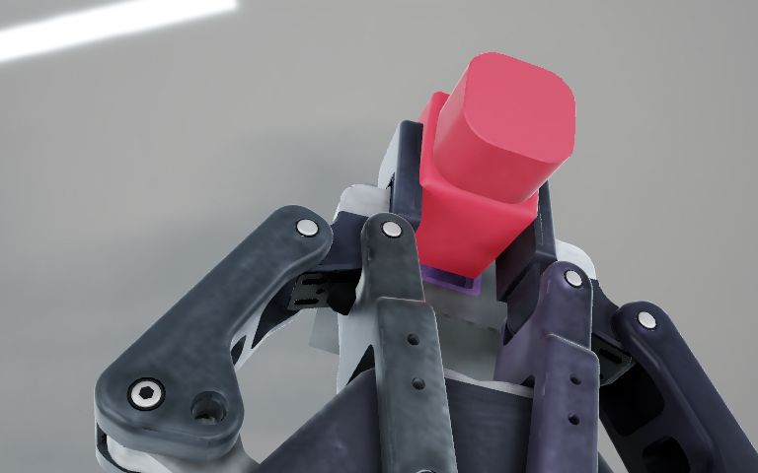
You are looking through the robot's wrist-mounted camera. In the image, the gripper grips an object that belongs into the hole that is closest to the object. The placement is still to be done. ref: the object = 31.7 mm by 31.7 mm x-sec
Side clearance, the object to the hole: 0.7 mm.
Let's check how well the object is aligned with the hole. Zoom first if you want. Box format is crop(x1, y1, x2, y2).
crop(280, 0, 690, 410)
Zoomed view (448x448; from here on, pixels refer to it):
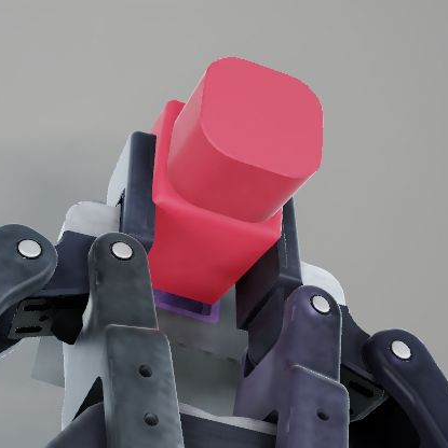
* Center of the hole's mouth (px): x=157, y=264
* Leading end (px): x=167, y=240
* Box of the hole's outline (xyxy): [90, 219, 217, 317]
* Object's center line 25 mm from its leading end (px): x=203, y=194
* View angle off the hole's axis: 56°
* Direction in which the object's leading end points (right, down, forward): [-0.29, 0.44, 0.85]
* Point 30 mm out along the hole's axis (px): x=188, y=174
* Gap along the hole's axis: 8.3 mm
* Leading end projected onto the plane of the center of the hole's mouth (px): x=159, y=264
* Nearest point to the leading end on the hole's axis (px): x=165, y=241
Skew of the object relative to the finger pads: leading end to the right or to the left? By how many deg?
1° left
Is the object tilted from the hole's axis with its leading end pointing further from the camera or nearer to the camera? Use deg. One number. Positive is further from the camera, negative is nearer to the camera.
24
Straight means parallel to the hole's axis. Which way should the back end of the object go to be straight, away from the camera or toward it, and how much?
Away from the camera, 24 degrees.
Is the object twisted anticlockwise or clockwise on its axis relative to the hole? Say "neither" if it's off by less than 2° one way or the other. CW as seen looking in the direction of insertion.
Anticlockwise
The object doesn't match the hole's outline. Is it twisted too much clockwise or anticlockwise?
anticlockwise
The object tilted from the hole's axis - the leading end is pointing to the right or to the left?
Left
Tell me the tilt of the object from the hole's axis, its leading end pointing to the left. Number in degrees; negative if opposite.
11
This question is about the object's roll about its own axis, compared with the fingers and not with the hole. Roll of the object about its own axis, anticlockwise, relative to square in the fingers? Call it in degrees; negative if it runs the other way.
-1
